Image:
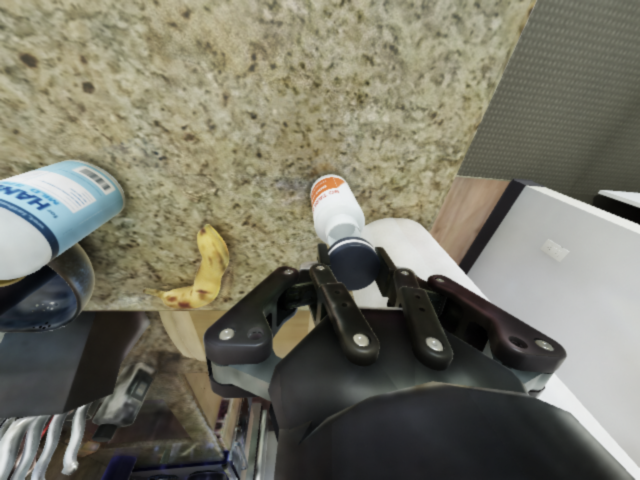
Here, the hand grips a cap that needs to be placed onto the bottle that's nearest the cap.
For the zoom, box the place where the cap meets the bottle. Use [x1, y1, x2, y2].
[290, 190, 400, 300]
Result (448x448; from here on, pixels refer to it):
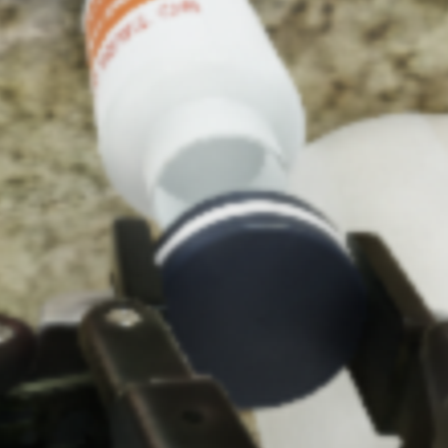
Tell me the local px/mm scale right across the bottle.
4.5
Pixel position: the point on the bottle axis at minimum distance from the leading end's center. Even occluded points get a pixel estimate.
(251, 289)
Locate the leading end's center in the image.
(246, 282)
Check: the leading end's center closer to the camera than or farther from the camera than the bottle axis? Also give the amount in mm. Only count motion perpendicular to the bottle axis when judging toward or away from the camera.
2.2 mm closer
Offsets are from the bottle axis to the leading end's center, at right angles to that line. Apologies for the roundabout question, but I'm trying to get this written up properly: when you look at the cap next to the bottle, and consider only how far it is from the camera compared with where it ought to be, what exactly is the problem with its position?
It's too close to the camera
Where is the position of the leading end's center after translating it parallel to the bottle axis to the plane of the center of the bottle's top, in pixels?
(215, 186)
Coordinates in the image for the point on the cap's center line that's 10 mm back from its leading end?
(254, 310)
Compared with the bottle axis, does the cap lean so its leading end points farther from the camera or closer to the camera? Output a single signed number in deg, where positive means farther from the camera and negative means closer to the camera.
9.7
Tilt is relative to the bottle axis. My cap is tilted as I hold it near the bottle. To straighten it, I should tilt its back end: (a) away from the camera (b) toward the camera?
a
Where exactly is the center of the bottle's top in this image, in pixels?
(220, 193)
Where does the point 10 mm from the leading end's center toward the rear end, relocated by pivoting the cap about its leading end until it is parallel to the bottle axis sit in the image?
(257, 317)
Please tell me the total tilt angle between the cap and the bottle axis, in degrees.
9.8
